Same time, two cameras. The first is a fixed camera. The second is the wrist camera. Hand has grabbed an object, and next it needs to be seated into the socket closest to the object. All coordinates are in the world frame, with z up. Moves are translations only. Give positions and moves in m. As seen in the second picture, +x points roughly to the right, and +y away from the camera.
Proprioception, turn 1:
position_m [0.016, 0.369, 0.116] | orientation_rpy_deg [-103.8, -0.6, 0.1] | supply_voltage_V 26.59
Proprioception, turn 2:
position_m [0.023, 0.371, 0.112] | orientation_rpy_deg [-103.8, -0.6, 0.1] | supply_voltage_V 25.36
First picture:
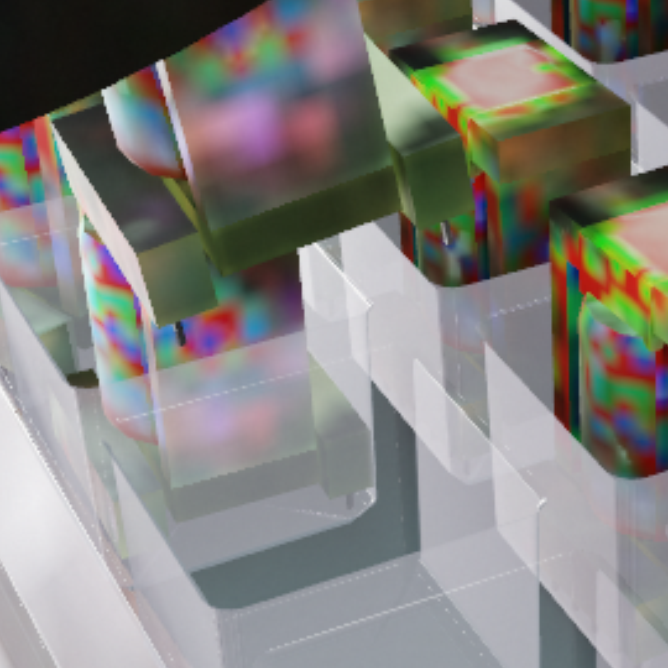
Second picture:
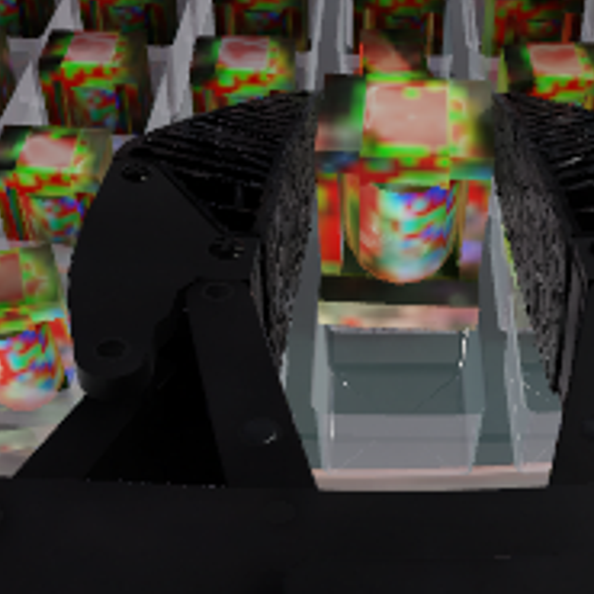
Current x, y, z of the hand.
[0.023, 0.371, 0.112]
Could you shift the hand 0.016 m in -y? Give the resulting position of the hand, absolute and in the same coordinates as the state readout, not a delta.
[0.023, 0.355, 0.112]
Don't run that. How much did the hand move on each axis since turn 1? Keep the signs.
[0.007, 0.002, -0.004]
